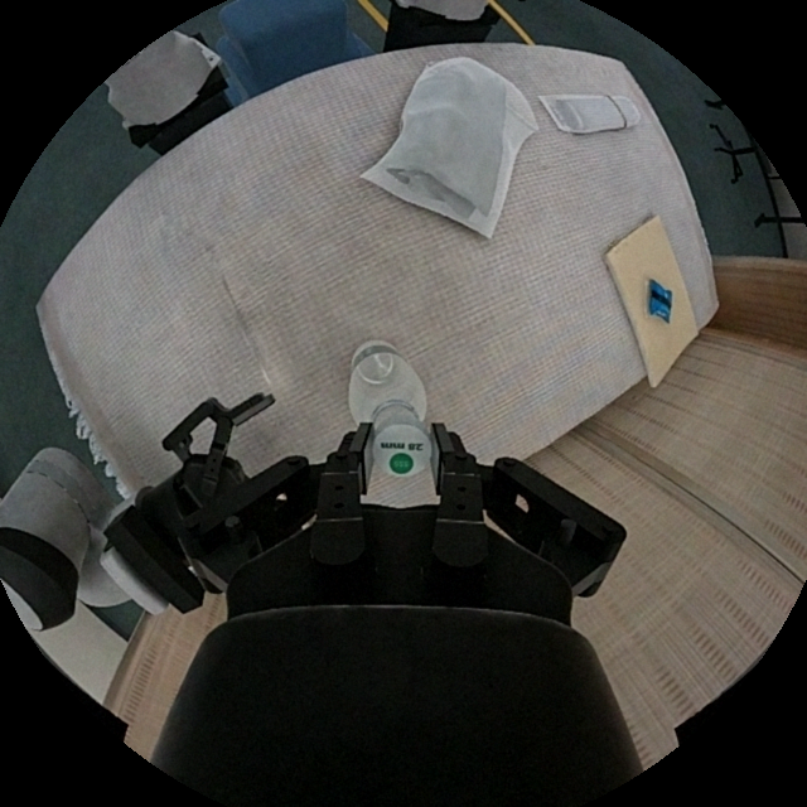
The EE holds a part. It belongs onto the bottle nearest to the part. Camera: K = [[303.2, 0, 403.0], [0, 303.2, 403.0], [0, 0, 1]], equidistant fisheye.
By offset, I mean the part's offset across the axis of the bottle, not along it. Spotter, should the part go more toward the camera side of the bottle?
No
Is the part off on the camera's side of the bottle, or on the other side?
the camera's side
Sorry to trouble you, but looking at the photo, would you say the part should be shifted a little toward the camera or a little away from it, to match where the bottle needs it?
away
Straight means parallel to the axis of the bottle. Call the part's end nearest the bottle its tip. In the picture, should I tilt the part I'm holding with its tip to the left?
Yes
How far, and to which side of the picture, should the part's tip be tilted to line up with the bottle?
8° to the left
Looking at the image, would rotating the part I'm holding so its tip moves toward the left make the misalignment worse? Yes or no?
No
